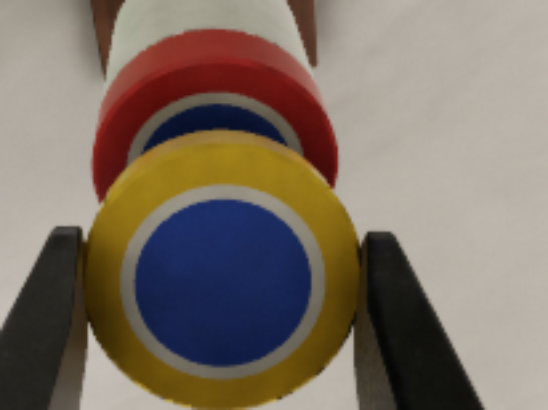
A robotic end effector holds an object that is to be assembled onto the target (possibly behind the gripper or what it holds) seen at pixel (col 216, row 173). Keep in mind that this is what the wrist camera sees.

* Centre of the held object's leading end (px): (220, 258)
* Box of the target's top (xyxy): [90, 58, 338, 272]
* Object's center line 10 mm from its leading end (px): (222, 278)
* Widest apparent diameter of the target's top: 249 px
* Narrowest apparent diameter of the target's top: 213 px
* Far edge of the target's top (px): (223, 273)
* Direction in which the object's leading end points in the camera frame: [-0.04, -0.21, 0.98]
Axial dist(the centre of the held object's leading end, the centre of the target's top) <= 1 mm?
No
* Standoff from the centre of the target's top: 12.8 mm
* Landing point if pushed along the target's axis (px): (216, 213)
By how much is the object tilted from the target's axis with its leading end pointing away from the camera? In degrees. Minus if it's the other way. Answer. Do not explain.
19
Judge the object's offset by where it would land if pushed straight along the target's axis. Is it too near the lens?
No
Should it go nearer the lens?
Yes
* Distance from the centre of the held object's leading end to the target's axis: 7.7 mm
